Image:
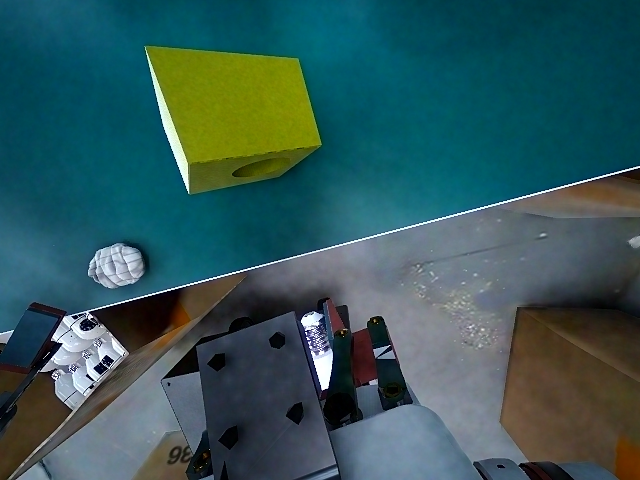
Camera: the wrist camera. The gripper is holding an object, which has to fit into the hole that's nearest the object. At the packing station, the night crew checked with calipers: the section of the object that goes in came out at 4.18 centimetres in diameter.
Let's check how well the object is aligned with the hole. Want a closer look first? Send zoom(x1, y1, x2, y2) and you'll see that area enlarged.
zoom(160, 140, 480, 460)
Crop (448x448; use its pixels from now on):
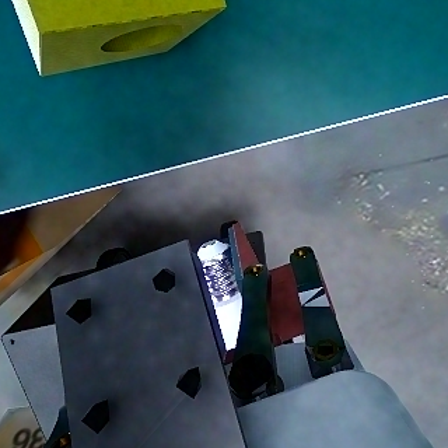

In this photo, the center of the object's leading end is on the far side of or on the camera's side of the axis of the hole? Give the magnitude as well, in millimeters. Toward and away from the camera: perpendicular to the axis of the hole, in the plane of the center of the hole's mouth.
Can't tell exactly from this view: probably between 13 mm to the camera's side and 1 mm to the far side. A closer look or another angle would help.

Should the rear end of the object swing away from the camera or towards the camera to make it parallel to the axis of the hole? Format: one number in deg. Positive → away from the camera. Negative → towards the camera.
10
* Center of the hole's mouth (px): (143, 39)
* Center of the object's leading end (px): (208, 243)
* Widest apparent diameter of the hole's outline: 85 px
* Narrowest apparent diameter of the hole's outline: 19 px
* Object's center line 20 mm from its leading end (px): (220, 277)
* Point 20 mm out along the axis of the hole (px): (155, 77)
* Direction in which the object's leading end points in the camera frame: [-0.33, -0.94, 0.01]
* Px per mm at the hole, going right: 2.0
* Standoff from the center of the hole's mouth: 116 mm
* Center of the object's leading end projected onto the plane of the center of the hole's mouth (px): (143, 38)
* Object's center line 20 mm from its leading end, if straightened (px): (218, 274)
